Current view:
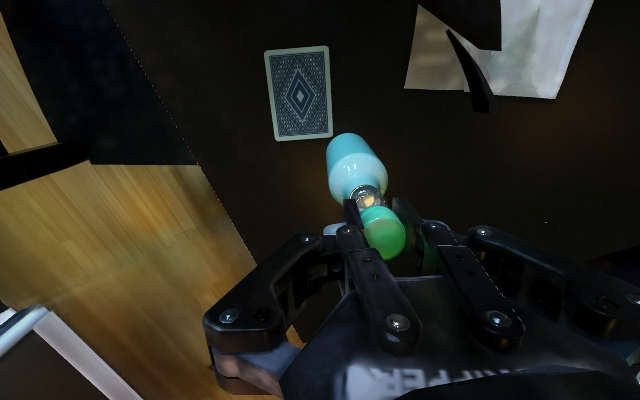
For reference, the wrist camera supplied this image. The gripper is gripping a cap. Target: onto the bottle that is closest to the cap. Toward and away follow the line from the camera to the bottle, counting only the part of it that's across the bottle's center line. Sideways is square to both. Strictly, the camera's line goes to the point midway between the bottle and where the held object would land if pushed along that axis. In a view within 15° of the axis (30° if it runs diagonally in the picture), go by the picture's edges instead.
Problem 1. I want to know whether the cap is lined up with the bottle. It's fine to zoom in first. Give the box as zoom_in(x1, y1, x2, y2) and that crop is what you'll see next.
zoom_in(330, 170, 430, 270)
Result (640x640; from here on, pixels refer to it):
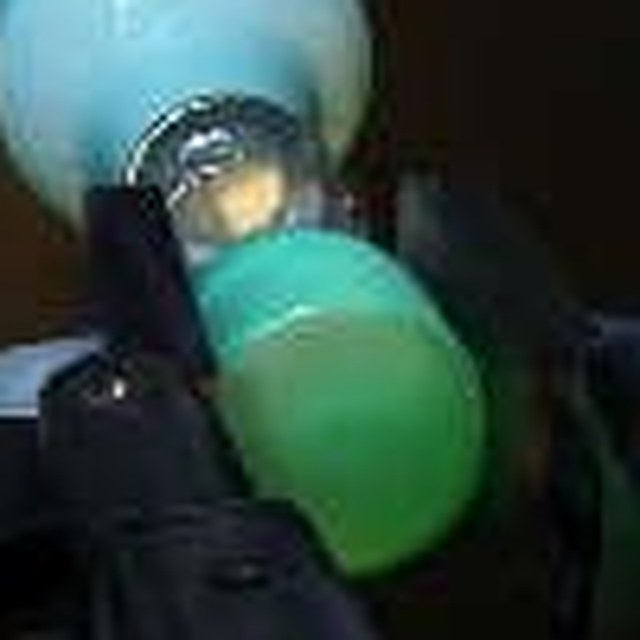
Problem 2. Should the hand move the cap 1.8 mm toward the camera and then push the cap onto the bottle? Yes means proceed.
No. Tilt the cap's rear end 4 deg left and 9 deg away from the camera, pivoting on its leading end. Then make that move, and slide it straight on.
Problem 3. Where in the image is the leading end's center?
[293, 361]
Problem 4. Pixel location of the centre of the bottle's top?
[276, 324]
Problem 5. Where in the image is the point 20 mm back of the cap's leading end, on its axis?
[341, 442]
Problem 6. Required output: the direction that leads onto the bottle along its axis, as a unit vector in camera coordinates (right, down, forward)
[-0.01, -0.39, 0.92]
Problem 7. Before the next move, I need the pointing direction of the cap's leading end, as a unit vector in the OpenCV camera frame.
[0.00, -0.23, 0.97]
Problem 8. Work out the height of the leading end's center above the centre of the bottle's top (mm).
4.1 mm
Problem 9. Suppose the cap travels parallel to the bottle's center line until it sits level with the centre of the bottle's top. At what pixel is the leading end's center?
[284, 339]
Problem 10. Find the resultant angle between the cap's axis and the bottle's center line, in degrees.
10 deg
